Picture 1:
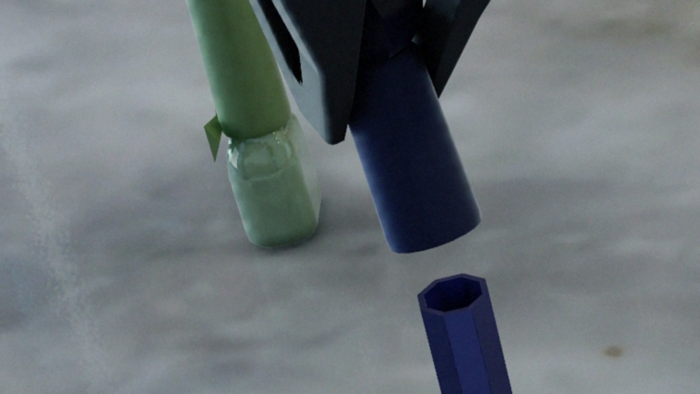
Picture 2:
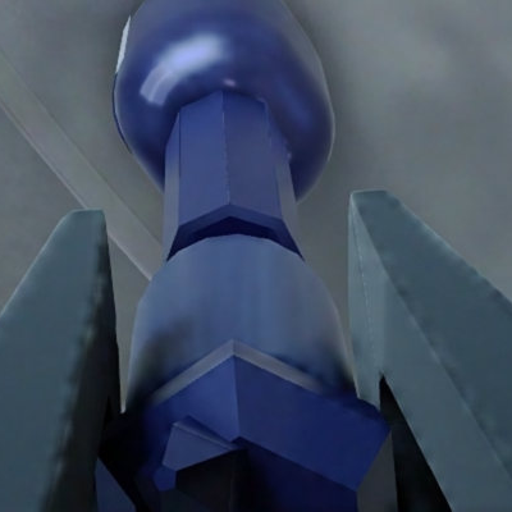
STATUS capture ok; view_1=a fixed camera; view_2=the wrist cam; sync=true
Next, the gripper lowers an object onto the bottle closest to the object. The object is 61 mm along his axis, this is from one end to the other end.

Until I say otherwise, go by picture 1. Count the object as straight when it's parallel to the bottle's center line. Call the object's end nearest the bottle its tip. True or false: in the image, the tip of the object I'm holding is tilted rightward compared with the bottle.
True
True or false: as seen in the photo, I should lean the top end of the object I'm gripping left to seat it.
False
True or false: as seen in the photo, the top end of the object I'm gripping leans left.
True
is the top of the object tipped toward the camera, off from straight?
no
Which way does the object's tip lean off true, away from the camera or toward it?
Toward
